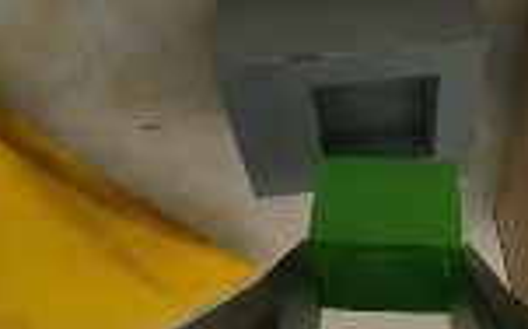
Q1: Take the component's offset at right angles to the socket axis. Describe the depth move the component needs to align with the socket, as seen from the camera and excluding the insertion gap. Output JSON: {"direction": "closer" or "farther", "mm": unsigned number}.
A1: {"direction": "farther", "mm": 3}
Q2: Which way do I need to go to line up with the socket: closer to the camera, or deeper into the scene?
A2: Deeper into the scene.
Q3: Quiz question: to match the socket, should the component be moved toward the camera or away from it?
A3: Away from it
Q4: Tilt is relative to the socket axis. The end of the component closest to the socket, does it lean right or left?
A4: It leans right.
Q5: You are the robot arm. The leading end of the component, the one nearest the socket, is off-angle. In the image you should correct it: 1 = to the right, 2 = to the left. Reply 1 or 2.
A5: 2
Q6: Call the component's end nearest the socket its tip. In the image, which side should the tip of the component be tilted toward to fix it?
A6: Left
